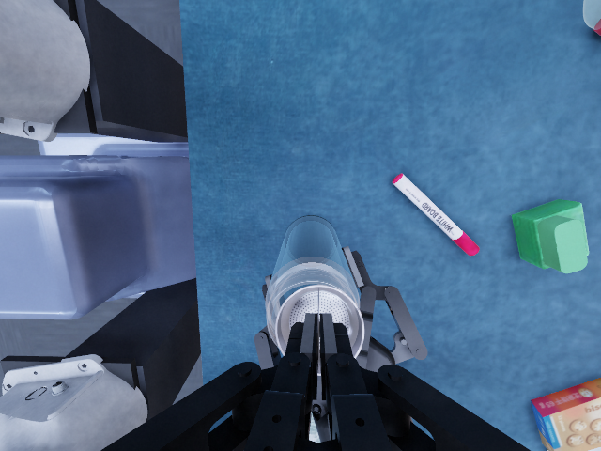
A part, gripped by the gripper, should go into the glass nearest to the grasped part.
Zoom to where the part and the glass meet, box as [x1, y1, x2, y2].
[200, 220, 400, 420]
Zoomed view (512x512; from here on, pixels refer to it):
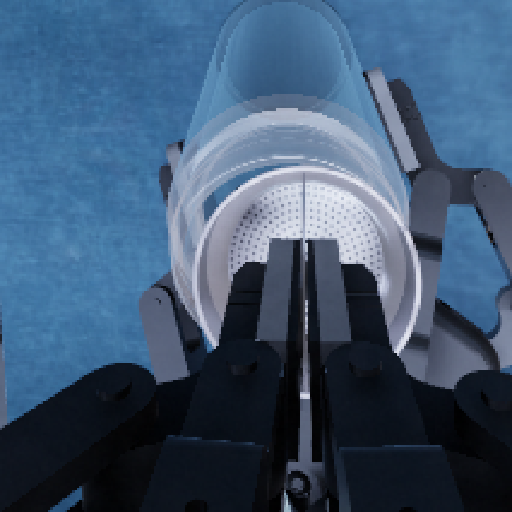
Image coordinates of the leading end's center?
(305, 261)
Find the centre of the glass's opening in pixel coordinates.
(288, 263)
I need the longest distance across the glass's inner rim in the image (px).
215
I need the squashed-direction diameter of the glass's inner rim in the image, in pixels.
188
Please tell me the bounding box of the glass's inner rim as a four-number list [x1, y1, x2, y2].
[181, 165, 396, 354]
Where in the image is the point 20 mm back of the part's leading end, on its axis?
(306, 290)
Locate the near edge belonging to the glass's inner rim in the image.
(283, 164)
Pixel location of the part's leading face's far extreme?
(309, 349)
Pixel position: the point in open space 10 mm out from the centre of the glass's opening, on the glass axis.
(289, 287)
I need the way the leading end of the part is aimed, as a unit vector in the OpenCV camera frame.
[0.06, 0.05, 1.00]
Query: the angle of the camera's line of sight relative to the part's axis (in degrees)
17.0
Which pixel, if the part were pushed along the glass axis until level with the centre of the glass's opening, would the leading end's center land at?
(303, 240)
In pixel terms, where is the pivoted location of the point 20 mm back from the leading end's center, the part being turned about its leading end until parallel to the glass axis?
(308, 315)
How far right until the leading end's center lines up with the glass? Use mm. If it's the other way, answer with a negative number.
-4
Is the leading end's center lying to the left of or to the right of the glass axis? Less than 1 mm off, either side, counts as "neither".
Right
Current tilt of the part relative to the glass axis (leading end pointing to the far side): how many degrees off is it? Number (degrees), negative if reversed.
16.2
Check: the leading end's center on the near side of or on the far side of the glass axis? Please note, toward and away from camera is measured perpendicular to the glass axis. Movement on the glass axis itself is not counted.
Near side
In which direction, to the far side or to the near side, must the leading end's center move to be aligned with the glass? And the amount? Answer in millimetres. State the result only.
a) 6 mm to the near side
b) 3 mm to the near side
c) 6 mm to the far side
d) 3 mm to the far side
c
